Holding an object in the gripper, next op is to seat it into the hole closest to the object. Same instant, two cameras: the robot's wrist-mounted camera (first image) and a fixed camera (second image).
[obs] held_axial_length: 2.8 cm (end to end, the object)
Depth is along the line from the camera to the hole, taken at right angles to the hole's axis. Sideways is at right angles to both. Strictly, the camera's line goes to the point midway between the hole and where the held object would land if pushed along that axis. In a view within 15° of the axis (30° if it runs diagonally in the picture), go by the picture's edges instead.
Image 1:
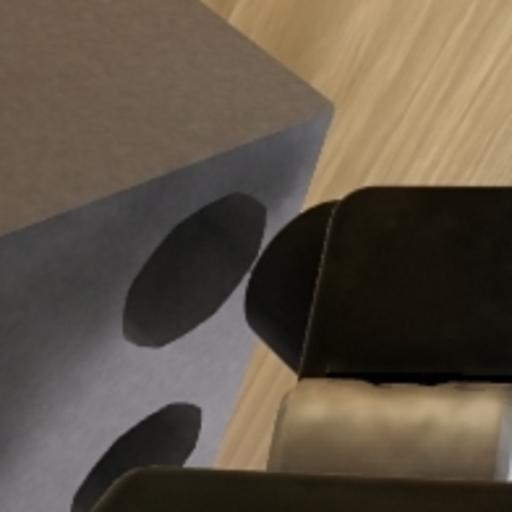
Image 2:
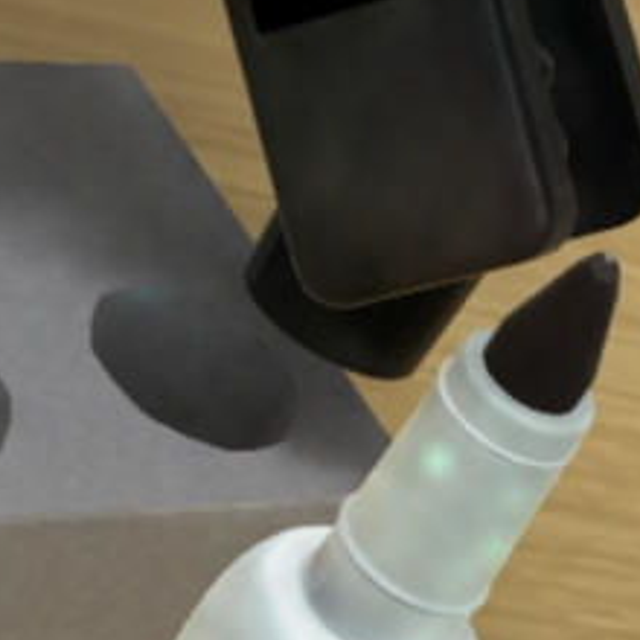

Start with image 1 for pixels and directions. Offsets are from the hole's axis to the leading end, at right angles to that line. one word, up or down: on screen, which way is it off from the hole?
up
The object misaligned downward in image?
No
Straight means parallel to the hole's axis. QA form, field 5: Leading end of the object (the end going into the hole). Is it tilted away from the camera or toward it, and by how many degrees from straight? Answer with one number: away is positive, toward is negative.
10°
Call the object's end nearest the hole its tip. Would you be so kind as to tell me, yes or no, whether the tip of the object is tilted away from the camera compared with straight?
Yes
